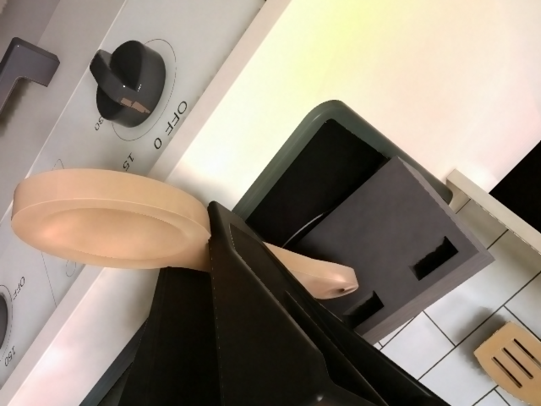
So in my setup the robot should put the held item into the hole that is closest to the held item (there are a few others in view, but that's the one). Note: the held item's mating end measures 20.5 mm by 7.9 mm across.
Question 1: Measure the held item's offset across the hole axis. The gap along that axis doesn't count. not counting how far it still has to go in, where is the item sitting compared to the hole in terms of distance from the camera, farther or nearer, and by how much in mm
farther, 5.2 mm

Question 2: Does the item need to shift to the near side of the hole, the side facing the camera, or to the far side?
near

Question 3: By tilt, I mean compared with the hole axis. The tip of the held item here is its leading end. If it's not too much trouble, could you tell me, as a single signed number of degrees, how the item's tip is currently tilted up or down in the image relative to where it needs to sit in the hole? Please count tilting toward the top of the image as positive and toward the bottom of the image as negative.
-5°

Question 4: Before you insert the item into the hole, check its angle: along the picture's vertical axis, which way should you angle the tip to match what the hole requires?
Up

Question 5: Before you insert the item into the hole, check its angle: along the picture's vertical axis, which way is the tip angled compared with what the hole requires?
Down

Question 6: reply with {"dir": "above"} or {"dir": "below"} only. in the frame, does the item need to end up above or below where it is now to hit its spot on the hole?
{"dir": "below"}

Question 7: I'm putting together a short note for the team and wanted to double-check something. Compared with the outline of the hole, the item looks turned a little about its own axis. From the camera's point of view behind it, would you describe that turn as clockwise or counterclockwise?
Clockwise

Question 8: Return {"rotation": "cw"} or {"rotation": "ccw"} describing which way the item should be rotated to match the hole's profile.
{"rotation": "ccw"}

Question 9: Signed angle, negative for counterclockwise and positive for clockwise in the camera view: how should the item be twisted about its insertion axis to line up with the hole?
-15°

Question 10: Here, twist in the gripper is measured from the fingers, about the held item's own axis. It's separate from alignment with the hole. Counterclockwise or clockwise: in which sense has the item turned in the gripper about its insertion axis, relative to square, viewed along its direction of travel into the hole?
Clockwise

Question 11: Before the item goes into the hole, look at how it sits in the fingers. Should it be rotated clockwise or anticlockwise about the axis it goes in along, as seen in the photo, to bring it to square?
It should be rotated anticlockwise.
